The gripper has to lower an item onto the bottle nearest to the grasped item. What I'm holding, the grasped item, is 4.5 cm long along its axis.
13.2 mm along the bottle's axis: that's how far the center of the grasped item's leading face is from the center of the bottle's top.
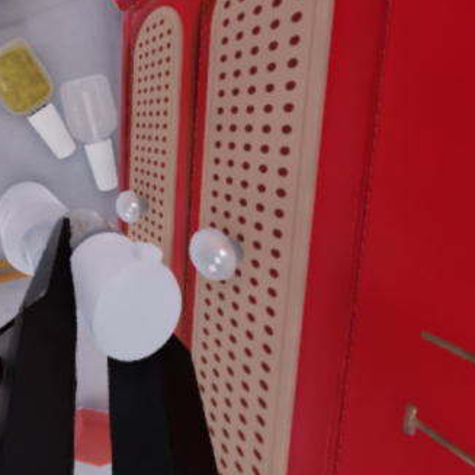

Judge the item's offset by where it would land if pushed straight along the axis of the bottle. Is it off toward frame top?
Yes
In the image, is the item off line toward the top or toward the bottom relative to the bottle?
Toward the top
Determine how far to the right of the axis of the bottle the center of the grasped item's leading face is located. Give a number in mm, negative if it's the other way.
+5.2
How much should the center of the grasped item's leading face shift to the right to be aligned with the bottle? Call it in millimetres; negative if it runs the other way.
-5.2
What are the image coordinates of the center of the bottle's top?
x=55, y=263
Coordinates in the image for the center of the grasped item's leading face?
x=77, y=241
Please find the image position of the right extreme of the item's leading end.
x=107, y=237
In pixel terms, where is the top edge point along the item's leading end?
x=77, y=208
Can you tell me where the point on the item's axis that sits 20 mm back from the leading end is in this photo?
x=98, y=265
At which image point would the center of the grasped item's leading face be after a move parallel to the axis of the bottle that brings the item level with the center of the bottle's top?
x=67, y=228
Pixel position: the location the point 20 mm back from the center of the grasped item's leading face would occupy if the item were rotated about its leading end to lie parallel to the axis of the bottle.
x=98, y=266
